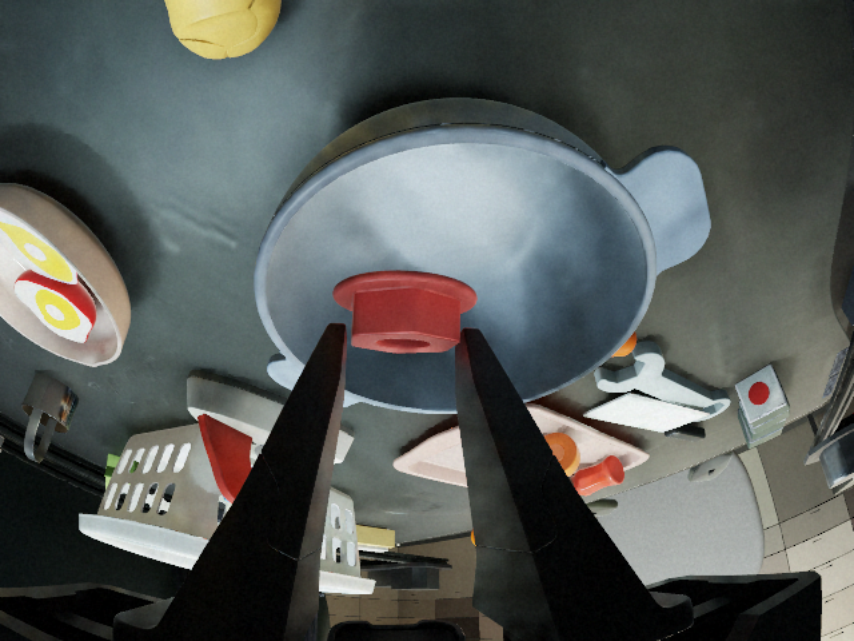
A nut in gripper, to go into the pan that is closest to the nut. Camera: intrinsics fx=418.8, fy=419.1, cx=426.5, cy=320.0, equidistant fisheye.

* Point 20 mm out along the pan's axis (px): (463, 380)
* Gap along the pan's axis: 8.5 mm
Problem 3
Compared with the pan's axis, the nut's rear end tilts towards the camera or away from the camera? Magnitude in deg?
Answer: Away, 26°
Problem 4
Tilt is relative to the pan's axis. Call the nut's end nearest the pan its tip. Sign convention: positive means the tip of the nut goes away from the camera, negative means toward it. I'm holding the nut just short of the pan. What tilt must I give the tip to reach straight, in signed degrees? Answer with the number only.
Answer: 26
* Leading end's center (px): (404, 293)
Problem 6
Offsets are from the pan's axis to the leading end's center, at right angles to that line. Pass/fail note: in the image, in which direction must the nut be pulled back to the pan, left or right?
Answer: Right
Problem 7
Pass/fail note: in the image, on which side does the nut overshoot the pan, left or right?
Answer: Left
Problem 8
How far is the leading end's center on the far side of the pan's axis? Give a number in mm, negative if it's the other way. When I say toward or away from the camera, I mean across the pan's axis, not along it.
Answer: -21.7
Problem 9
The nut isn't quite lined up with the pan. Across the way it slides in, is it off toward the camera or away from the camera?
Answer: toward
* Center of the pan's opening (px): (458, 322)
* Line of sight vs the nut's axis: 73°
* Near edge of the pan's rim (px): (463, 142)
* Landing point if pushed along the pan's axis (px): (405, 269)
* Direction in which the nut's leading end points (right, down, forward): [0.02, -0.97, 0.23]
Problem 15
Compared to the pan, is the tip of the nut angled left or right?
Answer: Right.
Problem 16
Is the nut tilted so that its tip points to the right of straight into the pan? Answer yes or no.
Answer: yes
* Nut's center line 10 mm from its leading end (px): (403, 334)
